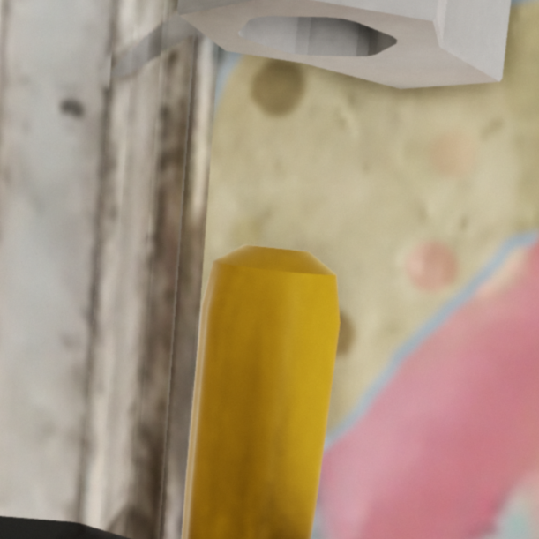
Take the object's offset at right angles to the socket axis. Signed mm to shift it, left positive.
-2.5 mm
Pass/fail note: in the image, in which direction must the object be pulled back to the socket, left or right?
Right
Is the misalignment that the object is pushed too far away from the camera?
Yes
